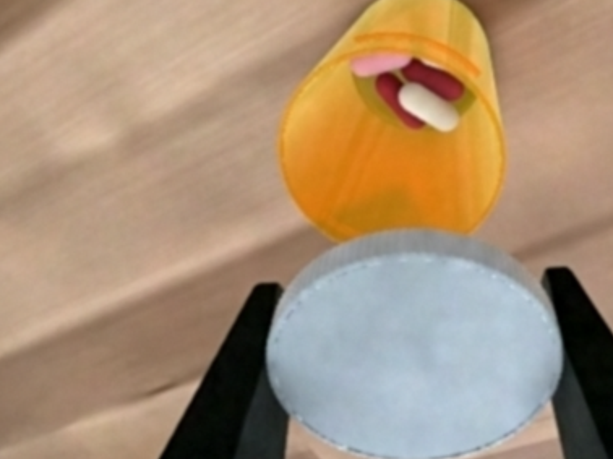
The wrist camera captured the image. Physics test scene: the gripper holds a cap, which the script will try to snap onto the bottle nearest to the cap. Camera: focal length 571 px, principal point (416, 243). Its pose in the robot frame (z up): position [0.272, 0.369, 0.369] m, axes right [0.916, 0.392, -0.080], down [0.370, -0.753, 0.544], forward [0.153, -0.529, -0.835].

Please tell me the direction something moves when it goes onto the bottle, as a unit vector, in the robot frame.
[0.00, 0.00, -1.00]

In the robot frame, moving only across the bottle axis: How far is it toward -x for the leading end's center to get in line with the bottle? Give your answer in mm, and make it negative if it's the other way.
14

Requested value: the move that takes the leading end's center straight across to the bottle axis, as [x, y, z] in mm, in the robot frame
[-14.0, 16.4, 0.0]

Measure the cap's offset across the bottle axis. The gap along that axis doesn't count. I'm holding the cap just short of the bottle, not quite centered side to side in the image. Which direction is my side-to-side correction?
Leftward.

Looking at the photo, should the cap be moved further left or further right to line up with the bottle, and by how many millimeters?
Further left, 10 mm

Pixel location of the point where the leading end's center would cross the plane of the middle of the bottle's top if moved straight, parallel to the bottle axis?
(424, 260)

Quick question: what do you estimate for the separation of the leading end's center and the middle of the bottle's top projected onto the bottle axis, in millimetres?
24 mm

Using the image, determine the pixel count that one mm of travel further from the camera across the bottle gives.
5.0

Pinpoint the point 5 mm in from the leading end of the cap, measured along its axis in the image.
(415, 367)

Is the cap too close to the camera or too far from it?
Too far

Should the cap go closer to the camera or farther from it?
Closer

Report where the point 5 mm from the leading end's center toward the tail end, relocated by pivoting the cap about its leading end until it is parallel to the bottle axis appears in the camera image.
(412, 367)

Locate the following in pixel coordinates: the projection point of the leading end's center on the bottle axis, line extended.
(370, 237)

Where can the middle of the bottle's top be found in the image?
(390, 165)

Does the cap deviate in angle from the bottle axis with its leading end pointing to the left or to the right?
Left

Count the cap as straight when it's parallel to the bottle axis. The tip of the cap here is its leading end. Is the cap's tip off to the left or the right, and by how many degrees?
The left, 5°

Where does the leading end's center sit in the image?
(414, 345)

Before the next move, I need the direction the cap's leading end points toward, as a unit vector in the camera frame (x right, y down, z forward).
[-0.01, -0.56, 0.83]
